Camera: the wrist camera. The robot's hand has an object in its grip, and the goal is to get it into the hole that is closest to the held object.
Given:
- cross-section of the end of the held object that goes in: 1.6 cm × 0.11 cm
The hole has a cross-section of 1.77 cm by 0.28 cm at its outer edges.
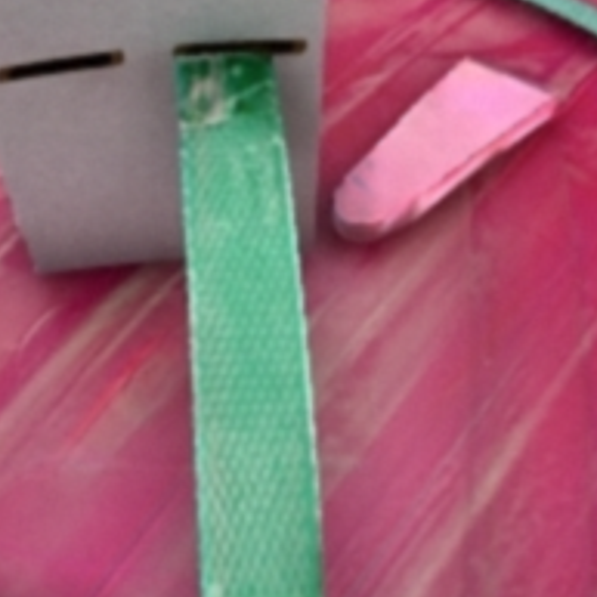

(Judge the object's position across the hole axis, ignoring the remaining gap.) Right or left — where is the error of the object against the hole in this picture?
Left
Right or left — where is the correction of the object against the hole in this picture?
Right
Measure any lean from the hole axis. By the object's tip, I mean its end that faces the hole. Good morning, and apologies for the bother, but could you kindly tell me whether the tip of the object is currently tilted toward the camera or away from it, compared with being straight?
Toward
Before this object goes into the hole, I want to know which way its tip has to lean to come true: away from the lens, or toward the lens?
Away from the lens
